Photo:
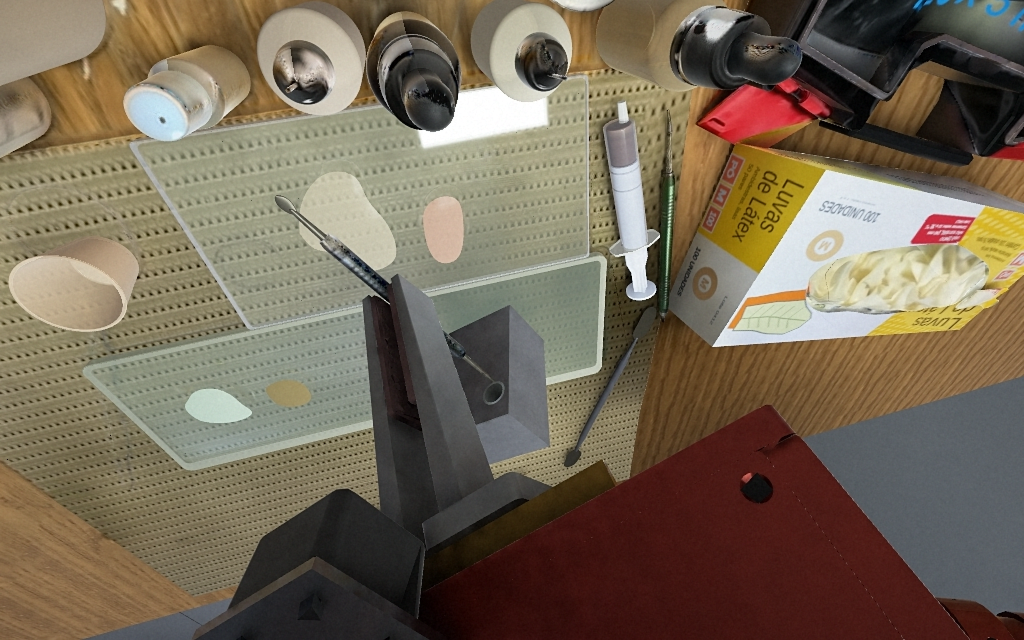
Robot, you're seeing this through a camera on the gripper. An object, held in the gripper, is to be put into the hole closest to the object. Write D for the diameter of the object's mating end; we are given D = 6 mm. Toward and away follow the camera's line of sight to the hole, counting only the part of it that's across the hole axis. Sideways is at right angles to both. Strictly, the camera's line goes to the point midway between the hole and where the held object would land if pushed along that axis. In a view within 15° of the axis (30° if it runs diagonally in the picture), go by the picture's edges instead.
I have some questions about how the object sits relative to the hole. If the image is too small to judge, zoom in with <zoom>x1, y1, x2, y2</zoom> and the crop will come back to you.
<zoom>450, 330, 550, 430</zoom>
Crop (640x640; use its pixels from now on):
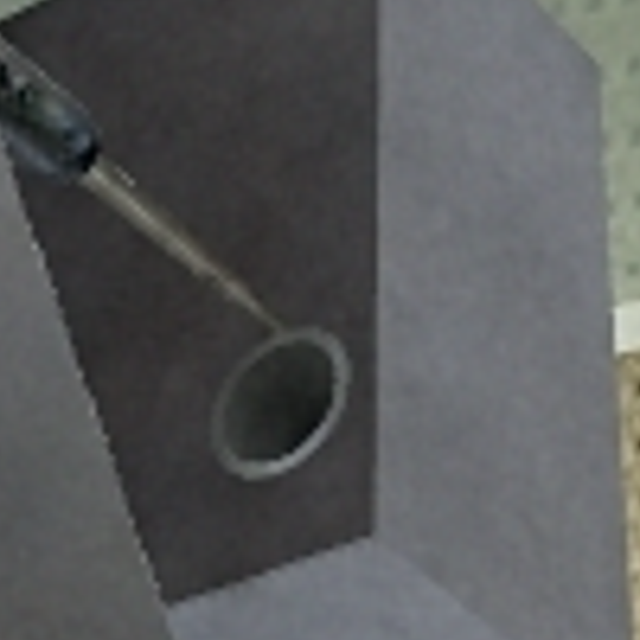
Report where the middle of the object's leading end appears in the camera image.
(283, 330)
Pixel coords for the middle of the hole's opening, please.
(279, 401)
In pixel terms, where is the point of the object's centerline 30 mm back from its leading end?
(30, 115)
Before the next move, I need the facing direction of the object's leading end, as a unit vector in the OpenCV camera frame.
[0.56, 0.58, 0.59]
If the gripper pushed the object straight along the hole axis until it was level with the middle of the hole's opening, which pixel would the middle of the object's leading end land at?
(305, 348)
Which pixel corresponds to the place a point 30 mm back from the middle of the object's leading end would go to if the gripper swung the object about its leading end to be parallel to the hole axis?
(31, 119)
